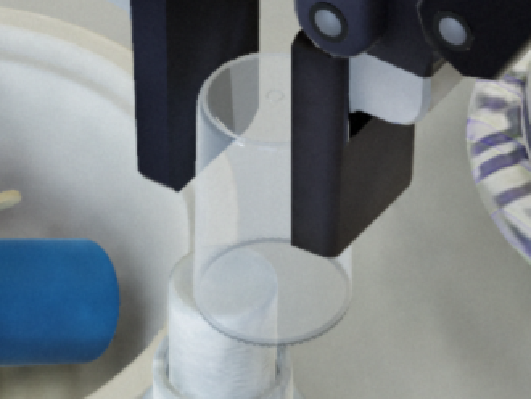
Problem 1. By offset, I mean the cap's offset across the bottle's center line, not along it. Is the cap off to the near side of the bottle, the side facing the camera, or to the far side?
near

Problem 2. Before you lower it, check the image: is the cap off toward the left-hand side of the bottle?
No

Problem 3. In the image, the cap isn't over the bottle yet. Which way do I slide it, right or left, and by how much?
Left, 7 mm
